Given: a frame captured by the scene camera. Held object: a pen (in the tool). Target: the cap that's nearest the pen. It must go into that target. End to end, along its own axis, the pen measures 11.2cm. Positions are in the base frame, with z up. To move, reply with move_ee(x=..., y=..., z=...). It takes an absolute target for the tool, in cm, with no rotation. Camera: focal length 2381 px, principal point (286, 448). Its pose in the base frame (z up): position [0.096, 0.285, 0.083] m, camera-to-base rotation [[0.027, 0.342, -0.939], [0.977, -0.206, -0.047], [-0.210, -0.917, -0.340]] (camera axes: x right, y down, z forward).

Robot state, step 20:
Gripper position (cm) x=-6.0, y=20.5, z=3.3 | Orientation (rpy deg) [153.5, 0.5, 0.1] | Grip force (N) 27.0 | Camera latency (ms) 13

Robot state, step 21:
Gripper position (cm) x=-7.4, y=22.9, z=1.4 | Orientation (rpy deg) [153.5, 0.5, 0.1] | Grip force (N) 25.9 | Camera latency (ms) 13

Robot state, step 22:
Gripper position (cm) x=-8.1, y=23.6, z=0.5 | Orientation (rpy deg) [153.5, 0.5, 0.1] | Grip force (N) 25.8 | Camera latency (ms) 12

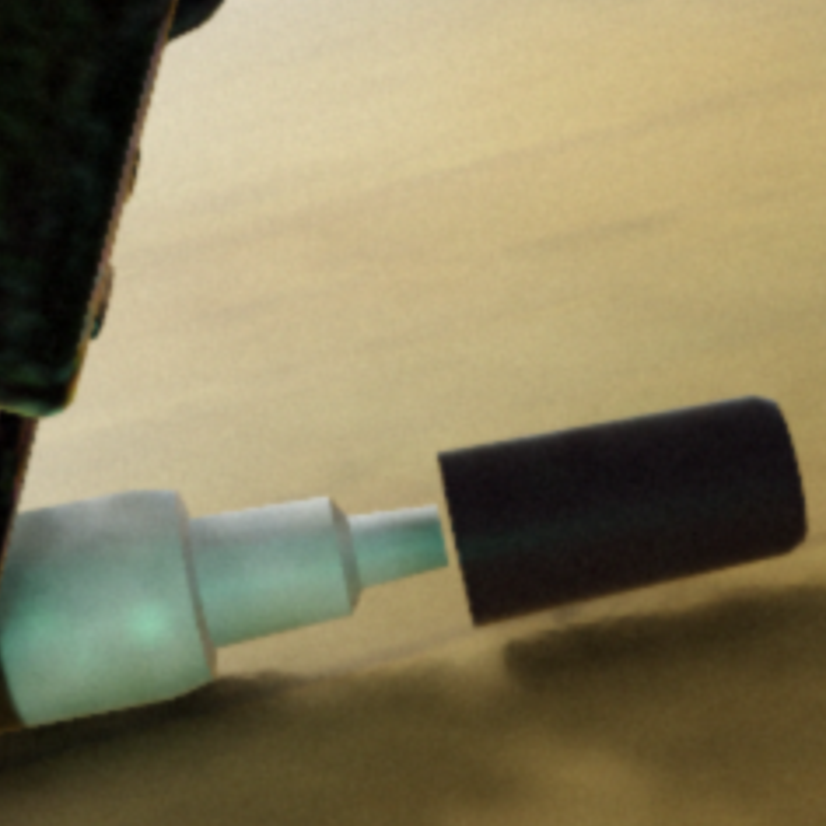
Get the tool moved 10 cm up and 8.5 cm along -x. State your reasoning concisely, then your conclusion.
Now at x=-8.1, y=23.6, z=0.5
Move by x=-8.5, y=0.0, z=10.0
x: -8.1 - 8.5 = -16.6
y: 23.6 + 0.0 = 23.6
z: 0.5 + 10.0 = 10.5
Answer: move_ee(x=-16.6, y=23.6, z=10.5)
